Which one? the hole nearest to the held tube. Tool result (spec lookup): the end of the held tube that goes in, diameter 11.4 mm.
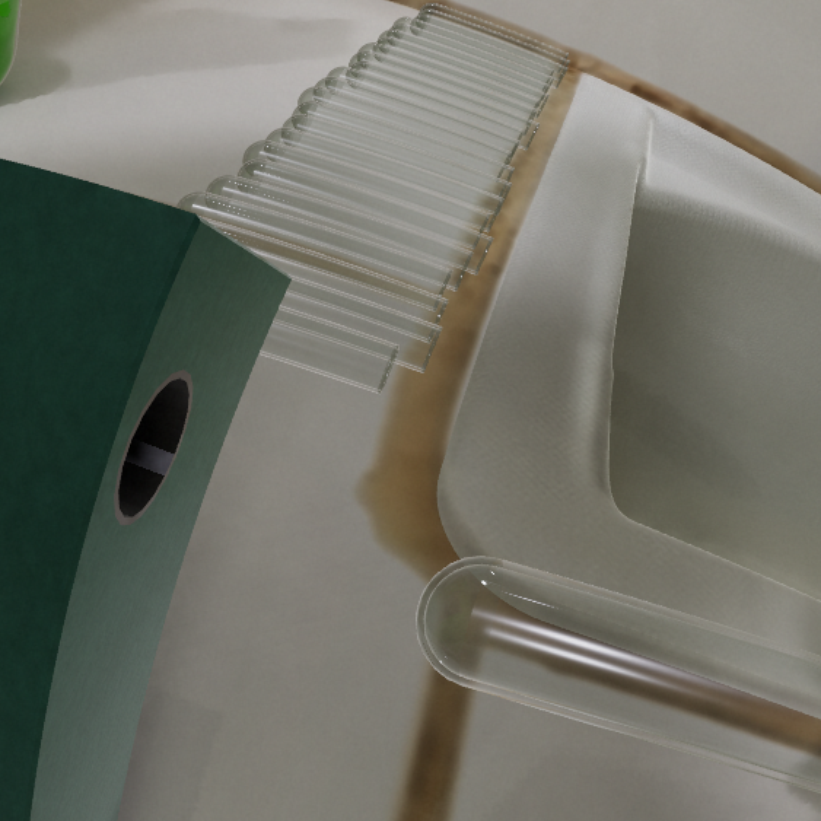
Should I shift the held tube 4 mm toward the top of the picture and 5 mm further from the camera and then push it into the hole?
Not yet. Swing the held tube's tail end 6° toward the bottom of the picture and 18° further from the camera, pivoting on its leading end. Then make that move, and slide it straight in.

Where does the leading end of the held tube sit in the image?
[420, 604]

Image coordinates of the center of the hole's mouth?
[154, 448]

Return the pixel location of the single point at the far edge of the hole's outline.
[173, 457]

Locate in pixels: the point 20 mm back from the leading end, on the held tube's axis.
[643, 669]

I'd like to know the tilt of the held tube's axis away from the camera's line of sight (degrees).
75

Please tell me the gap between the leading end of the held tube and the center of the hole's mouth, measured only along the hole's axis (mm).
29

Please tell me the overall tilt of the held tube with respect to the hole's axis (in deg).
19
